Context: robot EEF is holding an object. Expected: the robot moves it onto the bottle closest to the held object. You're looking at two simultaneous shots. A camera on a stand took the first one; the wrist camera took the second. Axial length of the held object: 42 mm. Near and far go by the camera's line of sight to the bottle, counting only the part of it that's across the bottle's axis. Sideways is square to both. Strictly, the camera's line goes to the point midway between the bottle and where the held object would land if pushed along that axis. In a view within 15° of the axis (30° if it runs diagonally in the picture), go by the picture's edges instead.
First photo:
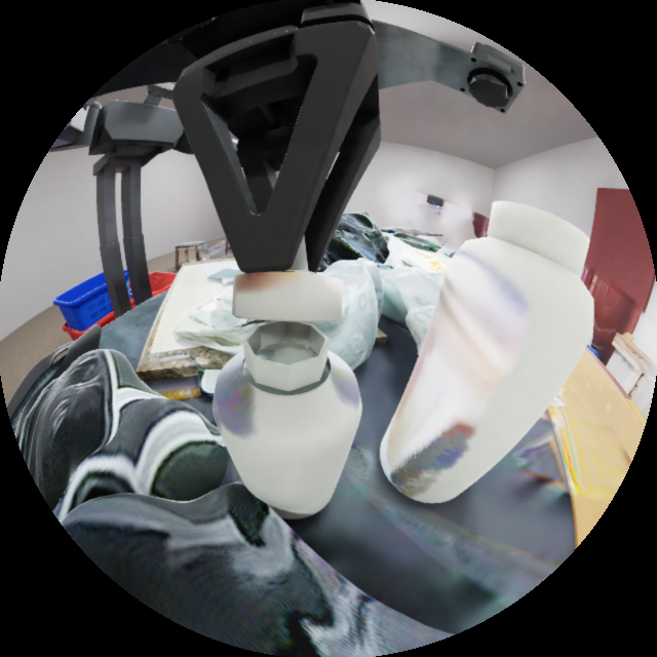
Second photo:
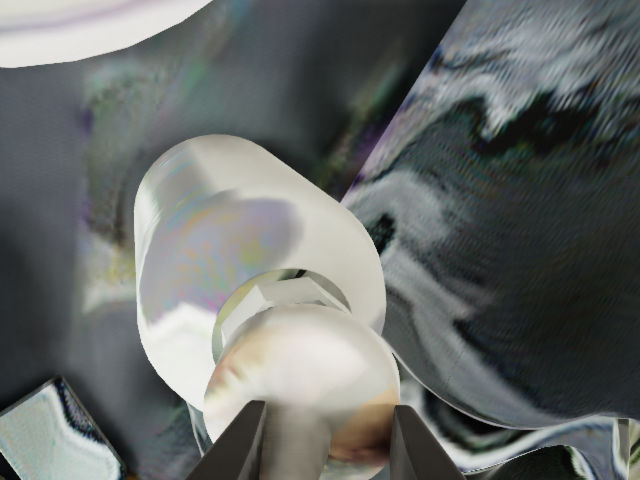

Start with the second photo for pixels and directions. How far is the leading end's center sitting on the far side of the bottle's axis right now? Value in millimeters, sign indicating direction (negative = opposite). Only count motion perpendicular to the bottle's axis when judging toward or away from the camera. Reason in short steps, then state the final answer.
The second photo: leading end at (308, 378), bottle at (297, 359)
The first photo: leading end at (286, 318), bottle at (286, 339)
Let g be the gap along the axis, d the offset away from the second photo's camera, and s the offset to the right in the second photo
s ≈ 0.2 mm
In the second photo it looks 4.6 mm out along the axis: 0.54 g + 0.84 d = 4.6
In the first photo it looks 7.2 mm out along the axis: 0.84 g - 0.02 d - 0.55 s = 7.2
Solving: g = 8.7 mm, d = -0.1 mm
Answer: -0.1
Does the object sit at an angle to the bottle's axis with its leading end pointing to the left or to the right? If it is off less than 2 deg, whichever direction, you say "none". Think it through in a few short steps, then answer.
Leading end at (308, 378)
20 mm back along its center line: (293, 451)
If it were straight, that would be at (341, 436)
The difference has a component of 48.7 px to the left
At about 5.78 px/mm, that's 48.7 / 5.78 = 8.4 mm
Its tail end leans asin(8.4 / 20) = 25° that way, so its leading end points to the right
Answer: right
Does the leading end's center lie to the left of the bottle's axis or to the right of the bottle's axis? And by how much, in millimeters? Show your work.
Leading end at (308, 378), bottle at (297, 359)
Gap along the axis ≈ 8.7 mm
Pushed straight on, it lands at (297, 358)
Its miss has a component of 0.9 px to the right
Scale that way ≈ 4.61 px/mm
Offset = 0.9 / 4.61 = 0.2 mm
Answer: right, 0.2 mm
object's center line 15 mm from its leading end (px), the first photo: (288, 274)
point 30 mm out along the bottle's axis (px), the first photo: (287, 256)
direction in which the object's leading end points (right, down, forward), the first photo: [-0.05, 0.99, 0.09]
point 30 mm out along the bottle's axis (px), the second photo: (342, 441)
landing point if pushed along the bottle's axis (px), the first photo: (286, 339)
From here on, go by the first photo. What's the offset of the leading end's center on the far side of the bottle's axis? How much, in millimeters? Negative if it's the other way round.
-0.2
